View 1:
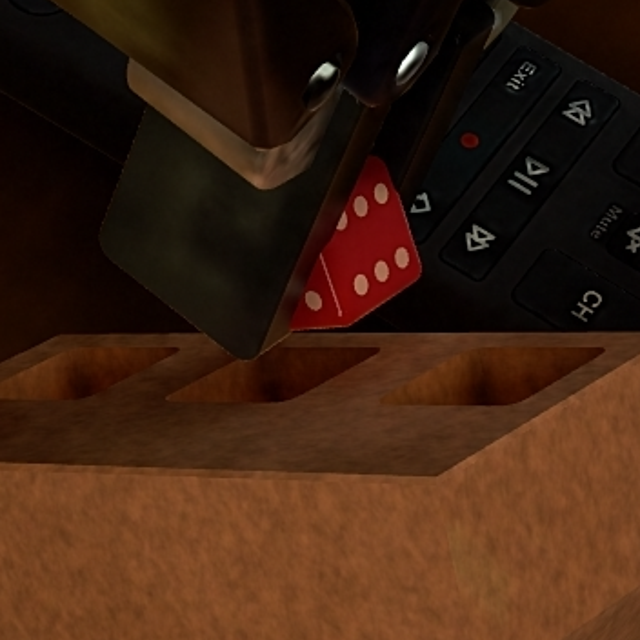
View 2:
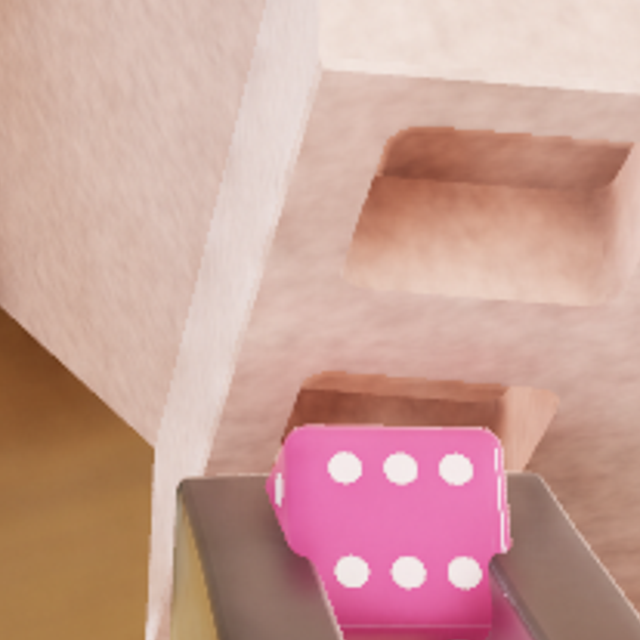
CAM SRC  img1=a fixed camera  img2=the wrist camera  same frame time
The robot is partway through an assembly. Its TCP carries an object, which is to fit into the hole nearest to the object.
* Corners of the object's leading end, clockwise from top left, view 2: [286, 415], [505, 418], [451, 504], [249, 502]
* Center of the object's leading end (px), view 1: [339, 307]
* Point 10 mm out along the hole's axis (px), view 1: [252, 281]

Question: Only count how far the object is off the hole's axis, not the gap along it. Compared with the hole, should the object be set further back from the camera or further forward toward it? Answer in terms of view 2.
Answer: Further back

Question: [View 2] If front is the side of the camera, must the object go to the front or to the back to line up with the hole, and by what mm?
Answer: To the back, 7.9 mm.
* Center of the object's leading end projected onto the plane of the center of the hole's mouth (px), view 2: [372, 385]

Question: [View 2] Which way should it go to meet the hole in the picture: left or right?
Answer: Right

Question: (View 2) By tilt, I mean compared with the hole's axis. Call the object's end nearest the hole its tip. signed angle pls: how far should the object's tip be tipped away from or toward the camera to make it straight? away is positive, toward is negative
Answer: +4°

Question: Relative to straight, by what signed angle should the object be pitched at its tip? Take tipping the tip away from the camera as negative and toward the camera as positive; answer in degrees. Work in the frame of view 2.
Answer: -4°
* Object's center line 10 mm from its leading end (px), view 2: [383, 603]
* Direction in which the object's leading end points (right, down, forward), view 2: [0.00, -0.94, 0.35]
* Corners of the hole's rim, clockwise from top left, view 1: [156, 401], [261, 347], [389, 346], [286, 403]
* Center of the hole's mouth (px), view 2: [409, 440]
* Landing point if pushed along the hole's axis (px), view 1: [351, 361]
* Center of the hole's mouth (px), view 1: [273, 374]
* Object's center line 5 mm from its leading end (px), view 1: [324, 262]

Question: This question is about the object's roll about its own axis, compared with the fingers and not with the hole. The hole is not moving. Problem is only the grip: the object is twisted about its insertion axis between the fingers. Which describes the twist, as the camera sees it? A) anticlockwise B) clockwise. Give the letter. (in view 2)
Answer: B

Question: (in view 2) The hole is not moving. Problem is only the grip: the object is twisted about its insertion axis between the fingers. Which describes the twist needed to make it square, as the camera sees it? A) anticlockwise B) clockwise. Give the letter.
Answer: A
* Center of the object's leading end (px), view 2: [372, 462]
